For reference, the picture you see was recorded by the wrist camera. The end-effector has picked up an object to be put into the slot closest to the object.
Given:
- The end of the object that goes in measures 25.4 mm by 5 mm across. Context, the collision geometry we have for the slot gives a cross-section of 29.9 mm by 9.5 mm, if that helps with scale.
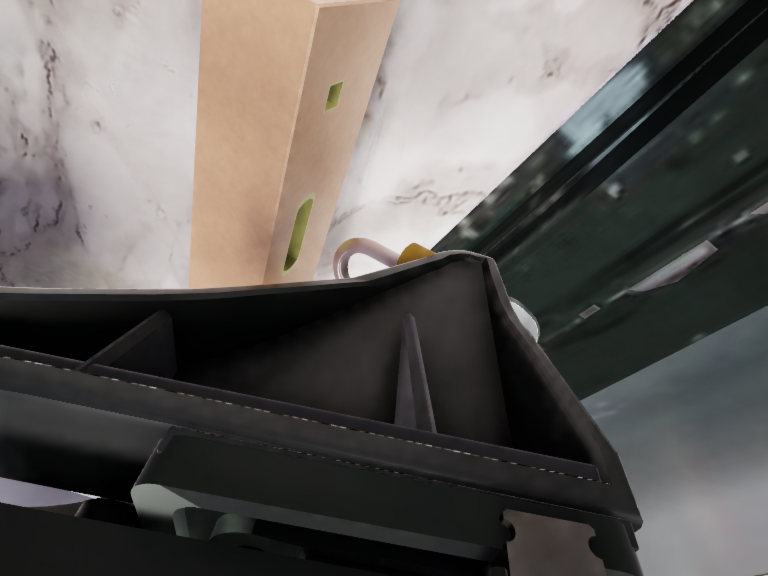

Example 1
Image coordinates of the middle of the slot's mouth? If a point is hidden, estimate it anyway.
[297, 236]
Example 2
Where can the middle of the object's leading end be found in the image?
[334, 257]
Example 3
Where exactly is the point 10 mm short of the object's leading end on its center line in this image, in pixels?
[358, 271]
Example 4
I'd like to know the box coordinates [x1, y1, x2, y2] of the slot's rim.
[283, 198, 312, 271]
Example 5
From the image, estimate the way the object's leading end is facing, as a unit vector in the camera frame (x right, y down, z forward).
[-0.82, -0.46, 0.33]
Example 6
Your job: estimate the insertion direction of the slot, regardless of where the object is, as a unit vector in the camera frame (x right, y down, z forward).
[-0.86, -0.50, 0.10]
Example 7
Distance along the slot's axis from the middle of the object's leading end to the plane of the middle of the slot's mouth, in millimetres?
15 mm
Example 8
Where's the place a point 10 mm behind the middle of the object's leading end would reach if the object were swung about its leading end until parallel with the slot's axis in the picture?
[360, 272]
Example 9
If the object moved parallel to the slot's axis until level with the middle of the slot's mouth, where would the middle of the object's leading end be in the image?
[298, 236]
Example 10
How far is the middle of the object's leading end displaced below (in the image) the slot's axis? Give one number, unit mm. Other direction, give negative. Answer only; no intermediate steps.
0
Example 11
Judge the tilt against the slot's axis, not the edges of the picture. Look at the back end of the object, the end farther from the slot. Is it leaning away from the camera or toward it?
Toward it
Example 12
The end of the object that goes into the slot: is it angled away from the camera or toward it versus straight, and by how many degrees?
Away from the camera, 14°
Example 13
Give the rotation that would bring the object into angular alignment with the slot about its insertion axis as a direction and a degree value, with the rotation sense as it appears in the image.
anticlockwise 3 deg
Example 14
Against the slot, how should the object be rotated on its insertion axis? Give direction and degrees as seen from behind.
Anticlockwise 3°
